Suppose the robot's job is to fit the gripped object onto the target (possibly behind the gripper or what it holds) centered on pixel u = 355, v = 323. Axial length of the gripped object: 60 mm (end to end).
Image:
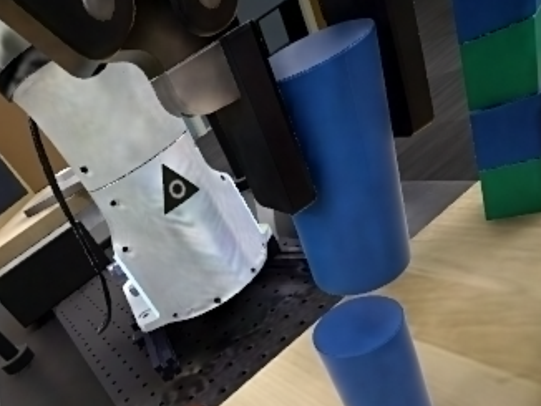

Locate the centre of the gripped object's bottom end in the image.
[360, 264]

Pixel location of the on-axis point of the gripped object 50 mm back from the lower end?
[317, 96]

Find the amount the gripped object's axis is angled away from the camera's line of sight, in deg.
54°

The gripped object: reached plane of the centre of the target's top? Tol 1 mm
no

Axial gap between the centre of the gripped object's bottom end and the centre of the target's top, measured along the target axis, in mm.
14.7 mm

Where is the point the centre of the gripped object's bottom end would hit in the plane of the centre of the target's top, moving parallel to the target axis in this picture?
[373, 301]

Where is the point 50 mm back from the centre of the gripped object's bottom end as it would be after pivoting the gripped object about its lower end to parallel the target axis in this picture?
[301, 98]

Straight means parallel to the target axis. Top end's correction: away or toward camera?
away

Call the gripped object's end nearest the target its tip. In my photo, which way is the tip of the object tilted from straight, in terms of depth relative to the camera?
Away from the camera

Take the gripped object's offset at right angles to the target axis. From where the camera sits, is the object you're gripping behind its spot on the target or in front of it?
Behind

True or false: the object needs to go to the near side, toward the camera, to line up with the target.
True

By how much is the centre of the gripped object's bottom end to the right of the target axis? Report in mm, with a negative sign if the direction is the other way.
7.6

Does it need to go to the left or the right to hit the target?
left

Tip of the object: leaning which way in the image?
Left

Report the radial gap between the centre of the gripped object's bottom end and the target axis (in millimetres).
11.3 mm
